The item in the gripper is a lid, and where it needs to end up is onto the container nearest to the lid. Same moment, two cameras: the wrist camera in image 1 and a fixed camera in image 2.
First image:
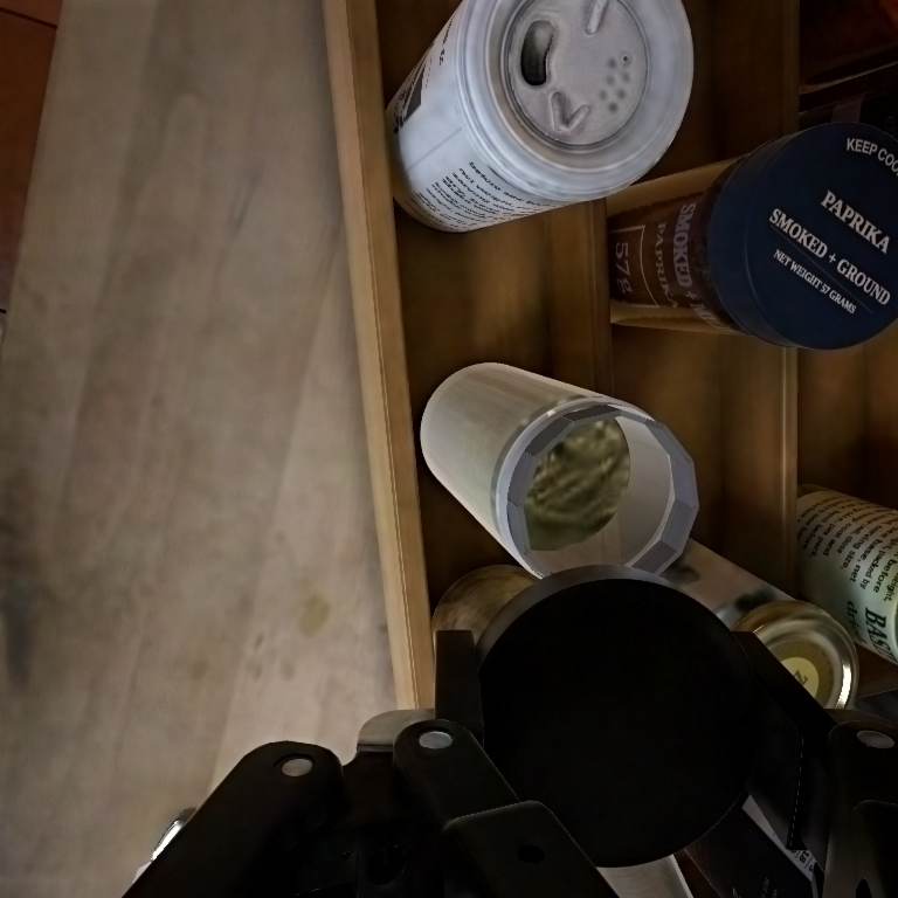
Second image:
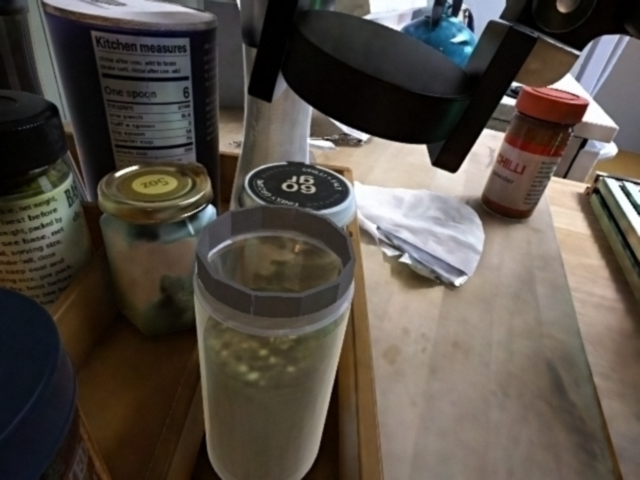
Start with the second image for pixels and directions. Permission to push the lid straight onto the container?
No. Swing the lid's tail end 10° left and 8° to the far side, pivoting on its leading end. Shift the lid 19.3 mm left and 24.5 mm to the near side. Then push it straight on.
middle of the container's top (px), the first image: [610, 507]
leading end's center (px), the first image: [599, 699]
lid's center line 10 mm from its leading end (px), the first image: [612, 720]
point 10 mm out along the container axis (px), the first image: [629, 519]
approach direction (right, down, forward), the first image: [-0.23, -0.19, 0.96]
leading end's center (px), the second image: [368, 94]
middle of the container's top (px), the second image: [278, 243]
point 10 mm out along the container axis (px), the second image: [281, 213]
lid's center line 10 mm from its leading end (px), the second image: [383, 58]
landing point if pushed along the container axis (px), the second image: [346, 210]
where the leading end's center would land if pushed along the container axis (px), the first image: [533, 619]
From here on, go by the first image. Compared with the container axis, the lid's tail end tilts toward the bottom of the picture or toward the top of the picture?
up
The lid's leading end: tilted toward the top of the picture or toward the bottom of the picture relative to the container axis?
down
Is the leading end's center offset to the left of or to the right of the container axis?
left
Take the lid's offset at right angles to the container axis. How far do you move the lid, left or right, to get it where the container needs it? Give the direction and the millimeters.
18.0 mm right
